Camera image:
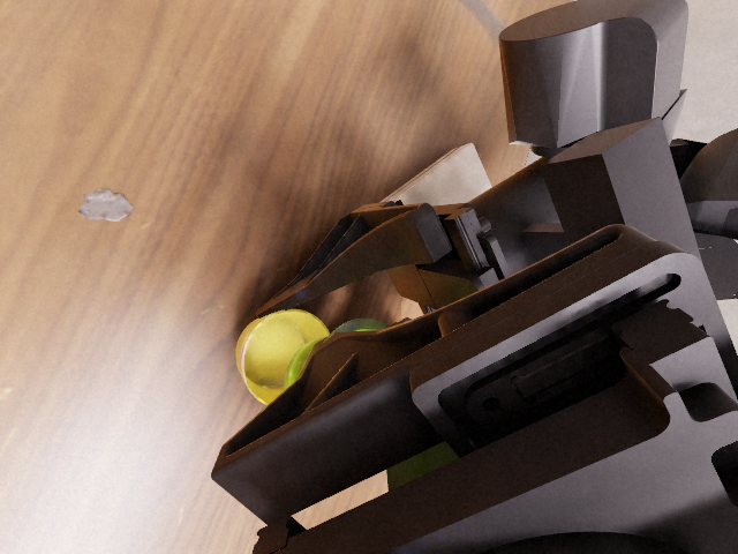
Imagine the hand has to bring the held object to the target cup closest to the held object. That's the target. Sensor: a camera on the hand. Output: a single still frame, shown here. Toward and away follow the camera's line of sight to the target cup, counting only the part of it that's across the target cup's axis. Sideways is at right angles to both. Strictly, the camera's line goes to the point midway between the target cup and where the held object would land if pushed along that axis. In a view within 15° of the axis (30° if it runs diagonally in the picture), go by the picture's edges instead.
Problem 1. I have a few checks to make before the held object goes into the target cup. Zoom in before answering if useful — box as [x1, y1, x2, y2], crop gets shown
[200, 260, 440, 500]
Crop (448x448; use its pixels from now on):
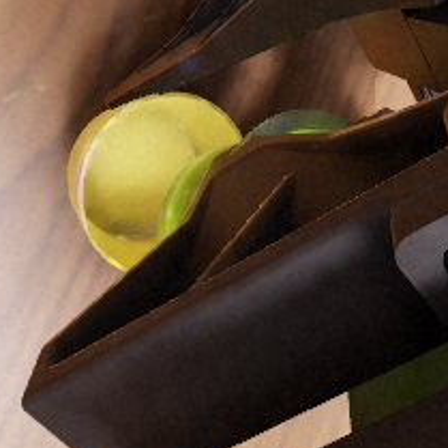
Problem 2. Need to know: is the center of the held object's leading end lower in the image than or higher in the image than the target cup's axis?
lower
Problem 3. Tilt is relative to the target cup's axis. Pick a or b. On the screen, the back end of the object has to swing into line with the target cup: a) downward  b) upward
a
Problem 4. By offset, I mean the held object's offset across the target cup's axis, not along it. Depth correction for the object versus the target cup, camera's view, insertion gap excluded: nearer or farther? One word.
nearer
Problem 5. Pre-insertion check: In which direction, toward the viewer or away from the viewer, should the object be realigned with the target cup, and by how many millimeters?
Toward the viewer, 6.4 mm
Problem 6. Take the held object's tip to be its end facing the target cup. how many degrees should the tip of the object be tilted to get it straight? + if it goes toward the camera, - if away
-4°
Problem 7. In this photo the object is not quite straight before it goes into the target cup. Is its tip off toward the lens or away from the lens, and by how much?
Toward the lens, 4°
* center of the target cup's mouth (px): (169, 184)
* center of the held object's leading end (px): (224, 224)
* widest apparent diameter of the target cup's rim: 180 px
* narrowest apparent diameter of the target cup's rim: 156 px
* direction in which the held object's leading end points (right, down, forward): [-0.65, 0.11, 0.75]
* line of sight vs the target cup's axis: 25 deg
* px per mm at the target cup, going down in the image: 3.7
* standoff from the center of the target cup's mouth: 26.1 mm
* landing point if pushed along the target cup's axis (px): (182, 206)
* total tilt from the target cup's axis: 9 deg
